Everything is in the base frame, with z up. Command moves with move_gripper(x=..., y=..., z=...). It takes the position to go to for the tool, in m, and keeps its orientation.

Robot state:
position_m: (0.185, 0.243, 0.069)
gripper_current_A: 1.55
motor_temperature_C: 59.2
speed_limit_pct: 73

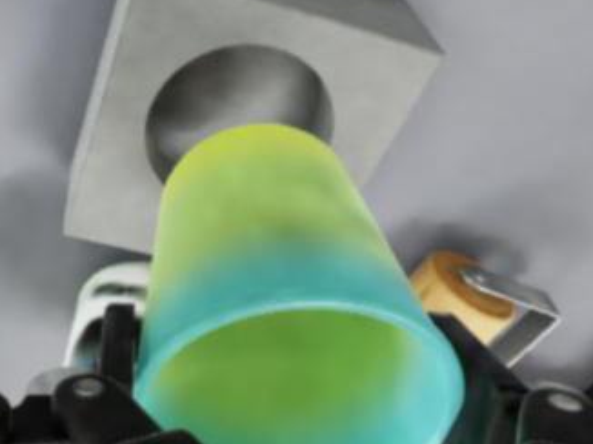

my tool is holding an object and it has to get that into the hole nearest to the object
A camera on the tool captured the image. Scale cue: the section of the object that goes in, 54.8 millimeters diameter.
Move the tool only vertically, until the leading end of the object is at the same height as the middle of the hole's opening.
move_gripper(x=0.185, y=0.243, z=0.045)
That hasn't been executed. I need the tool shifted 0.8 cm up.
move_gripper(x=0.185, y=0.243, z=0.077)
